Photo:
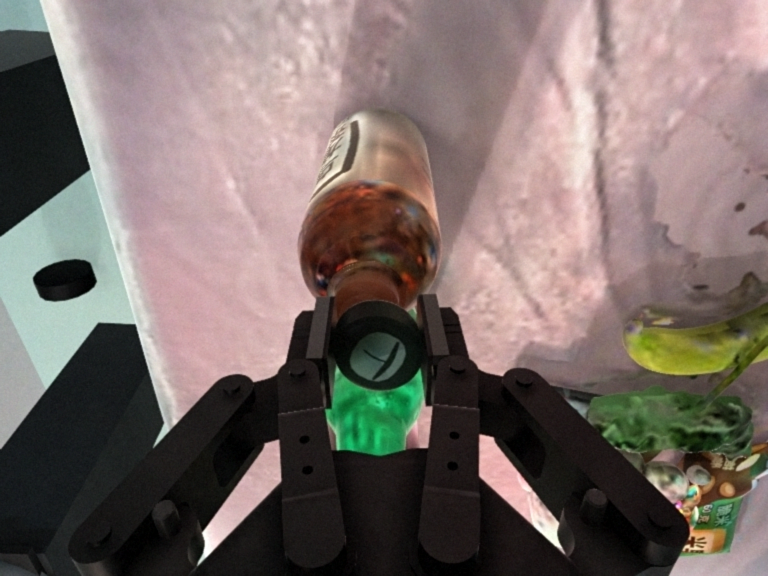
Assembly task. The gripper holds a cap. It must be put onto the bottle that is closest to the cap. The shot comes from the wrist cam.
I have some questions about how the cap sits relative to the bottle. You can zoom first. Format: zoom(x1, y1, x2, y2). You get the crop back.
zoom(280, 250, 430, 400)
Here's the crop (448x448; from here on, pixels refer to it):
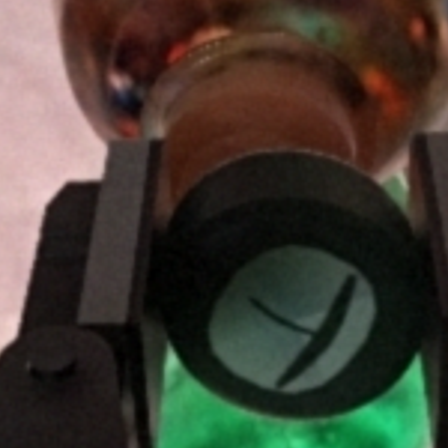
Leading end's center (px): (290, 251)
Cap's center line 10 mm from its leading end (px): (290, 294)
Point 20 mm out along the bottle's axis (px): (248, 299)
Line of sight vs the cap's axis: 30 degrees
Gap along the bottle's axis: 11 mm
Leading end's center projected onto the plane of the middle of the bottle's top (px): (291, 196)
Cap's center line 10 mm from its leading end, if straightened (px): (288, 304)
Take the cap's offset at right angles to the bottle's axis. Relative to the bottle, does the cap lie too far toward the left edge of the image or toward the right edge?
It lies too far toward the right edge.
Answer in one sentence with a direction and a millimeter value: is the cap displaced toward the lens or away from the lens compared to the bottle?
It is displaced 1 mm toward the lens.
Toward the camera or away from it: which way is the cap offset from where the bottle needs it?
Toward
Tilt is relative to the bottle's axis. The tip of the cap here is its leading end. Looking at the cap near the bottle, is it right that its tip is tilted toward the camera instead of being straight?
No
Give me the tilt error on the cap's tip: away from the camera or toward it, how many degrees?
Away from the camera, 8°
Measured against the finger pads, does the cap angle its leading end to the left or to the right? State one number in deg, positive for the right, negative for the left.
0
